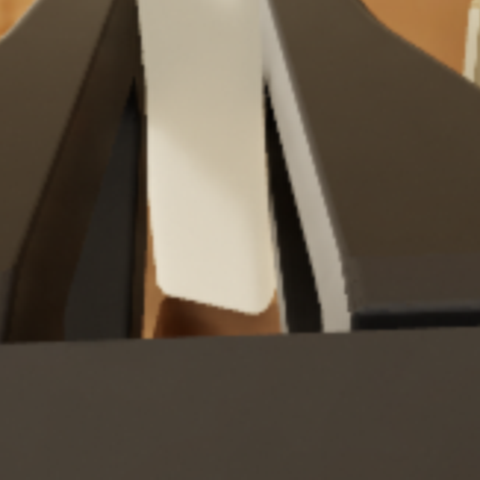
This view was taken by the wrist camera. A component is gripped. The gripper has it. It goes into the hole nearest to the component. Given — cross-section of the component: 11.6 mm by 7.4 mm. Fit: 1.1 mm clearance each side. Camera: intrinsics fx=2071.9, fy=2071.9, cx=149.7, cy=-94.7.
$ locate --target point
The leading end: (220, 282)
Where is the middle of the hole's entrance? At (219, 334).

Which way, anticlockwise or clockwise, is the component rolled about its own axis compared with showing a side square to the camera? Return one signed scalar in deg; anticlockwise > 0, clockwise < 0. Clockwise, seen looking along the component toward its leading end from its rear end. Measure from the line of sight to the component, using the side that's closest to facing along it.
-20
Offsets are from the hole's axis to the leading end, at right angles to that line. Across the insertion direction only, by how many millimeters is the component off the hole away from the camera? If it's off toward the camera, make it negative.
-3.4 mm
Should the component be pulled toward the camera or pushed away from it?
pushed
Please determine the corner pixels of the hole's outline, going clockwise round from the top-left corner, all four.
(163, 289), (291, 306), (278, 381), (146, 363)
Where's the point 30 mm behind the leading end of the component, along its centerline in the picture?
(206, 72)
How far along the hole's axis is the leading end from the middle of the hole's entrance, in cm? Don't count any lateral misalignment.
1.32 cm
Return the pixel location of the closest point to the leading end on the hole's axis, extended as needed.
(217, 255)
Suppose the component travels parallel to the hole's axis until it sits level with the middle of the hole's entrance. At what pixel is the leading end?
(222, 361)
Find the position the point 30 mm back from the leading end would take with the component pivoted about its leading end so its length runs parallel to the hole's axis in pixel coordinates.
(213, 75)
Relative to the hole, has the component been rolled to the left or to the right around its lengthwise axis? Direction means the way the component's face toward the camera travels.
left
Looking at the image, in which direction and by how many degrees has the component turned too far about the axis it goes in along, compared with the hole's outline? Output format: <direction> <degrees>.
clockwise 7
